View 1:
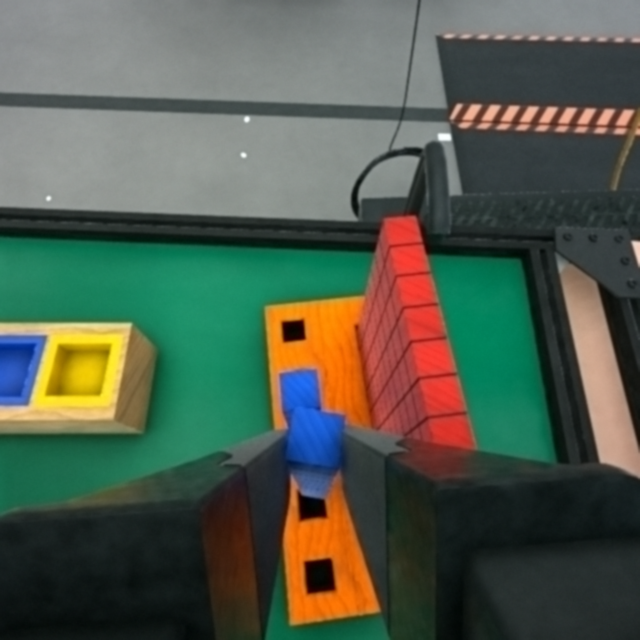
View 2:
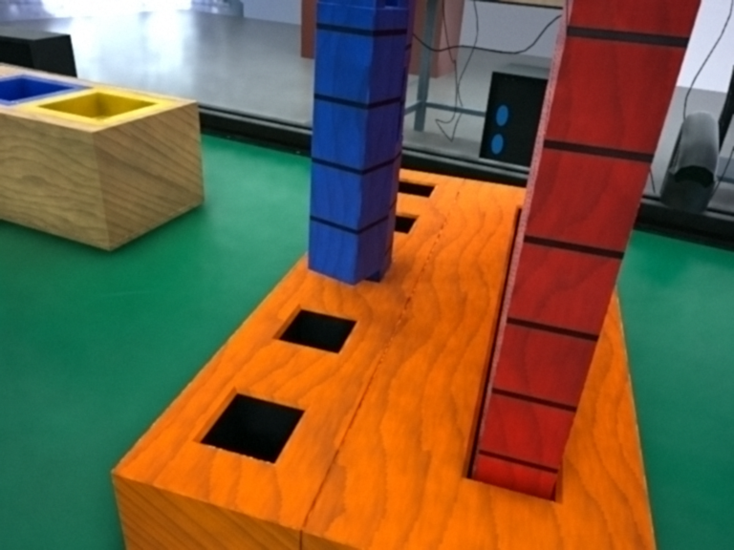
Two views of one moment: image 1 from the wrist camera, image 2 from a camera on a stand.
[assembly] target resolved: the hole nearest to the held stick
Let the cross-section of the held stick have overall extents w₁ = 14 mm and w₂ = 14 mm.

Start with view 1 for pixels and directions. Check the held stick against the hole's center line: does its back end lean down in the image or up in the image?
Up
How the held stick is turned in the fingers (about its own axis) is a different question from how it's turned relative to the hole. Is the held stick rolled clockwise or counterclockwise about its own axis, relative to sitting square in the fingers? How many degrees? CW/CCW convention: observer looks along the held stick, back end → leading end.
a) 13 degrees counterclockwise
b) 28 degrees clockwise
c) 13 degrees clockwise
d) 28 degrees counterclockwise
c
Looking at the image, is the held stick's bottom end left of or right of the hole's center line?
Right
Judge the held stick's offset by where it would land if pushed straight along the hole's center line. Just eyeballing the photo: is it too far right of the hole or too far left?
It's too far right.
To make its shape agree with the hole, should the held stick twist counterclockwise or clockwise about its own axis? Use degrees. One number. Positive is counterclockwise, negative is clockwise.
16
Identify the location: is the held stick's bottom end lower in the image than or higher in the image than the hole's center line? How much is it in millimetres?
Higher, 10 mm
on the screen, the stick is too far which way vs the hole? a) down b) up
b
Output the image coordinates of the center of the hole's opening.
x=312, y=503
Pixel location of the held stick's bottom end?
x=315, y=483
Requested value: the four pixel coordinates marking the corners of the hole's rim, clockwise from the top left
x=296, y=490, x=324, y=486, x=328, y=517, x=299, y=521
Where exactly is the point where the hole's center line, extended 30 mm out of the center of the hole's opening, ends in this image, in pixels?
x=311, y=503
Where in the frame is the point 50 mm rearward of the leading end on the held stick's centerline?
x=315, y=474
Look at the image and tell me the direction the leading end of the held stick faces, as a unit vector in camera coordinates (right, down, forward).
[-0.01, 0.44, 0.90]
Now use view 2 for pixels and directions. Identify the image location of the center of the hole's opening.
x=318, y=327
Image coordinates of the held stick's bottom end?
x=346, y=268
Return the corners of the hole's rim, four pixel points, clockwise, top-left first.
x=300, y=304, x=359, y=317, x=339, y=352, x=274, y=337
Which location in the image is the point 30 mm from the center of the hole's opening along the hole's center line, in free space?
x=322, y=215
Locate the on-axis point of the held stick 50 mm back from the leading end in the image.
x=360, y=58
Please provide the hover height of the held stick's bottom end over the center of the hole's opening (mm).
12 mm
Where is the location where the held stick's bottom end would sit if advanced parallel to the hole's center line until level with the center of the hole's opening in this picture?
x=343, y=310
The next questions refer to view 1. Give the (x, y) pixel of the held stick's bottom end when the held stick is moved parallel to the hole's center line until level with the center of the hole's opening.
x=315, y=484
